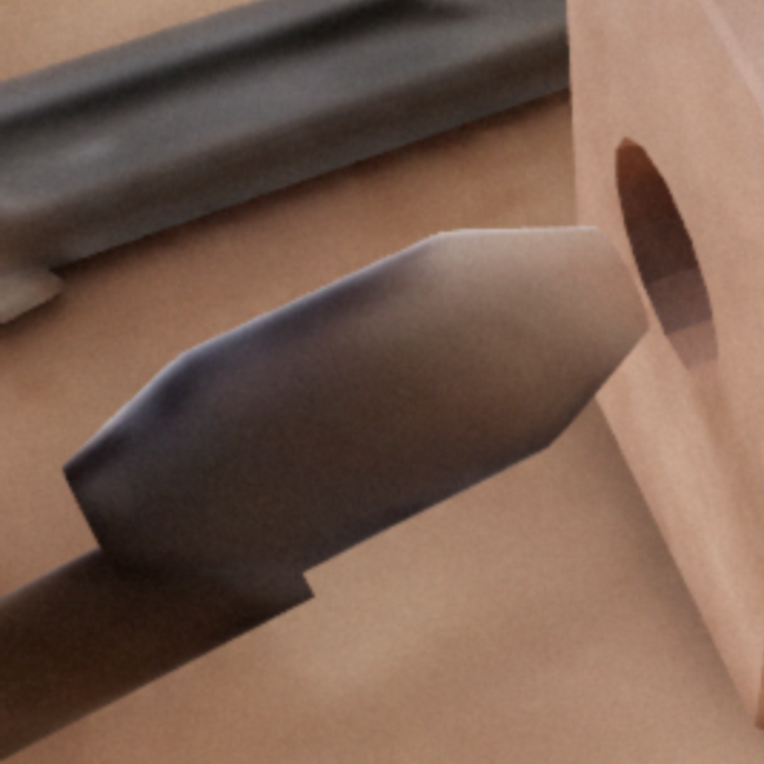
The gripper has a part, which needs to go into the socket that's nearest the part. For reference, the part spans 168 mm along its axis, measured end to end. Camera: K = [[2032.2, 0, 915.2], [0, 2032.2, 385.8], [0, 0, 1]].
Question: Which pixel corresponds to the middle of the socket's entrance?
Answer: (665, 262)
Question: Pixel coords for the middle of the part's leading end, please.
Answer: (620, 279)
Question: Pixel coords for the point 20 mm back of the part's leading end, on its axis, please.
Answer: (380, 400)
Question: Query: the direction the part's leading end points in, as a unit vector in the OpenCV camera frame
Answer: [0.83, -0.46, 0.31]
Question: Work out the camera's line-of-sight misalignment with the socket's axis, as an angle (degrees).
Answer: 77
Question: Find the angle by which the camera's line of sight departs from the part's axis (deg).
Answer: 78
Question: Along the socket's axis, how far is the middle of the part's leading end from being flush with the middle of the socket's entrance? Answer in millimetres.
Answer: 3.3 mm
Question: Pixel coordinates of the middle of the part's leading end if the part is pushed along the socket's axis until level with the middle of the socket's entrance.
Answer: (661, 266)
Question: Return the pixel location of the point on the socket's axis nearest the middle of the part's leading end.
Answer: (624, 276)
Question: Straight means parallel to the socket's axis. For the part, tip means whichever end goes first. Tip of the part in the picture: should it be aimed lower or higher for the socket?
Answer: lower
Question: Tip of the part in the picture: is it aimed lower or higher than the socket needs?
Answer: higher
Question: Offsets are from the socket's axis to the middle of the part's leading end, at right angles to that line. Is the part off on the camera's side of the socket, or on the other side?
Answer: the other side
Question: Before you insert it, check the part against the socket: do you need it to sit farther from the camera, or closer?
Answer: Closer
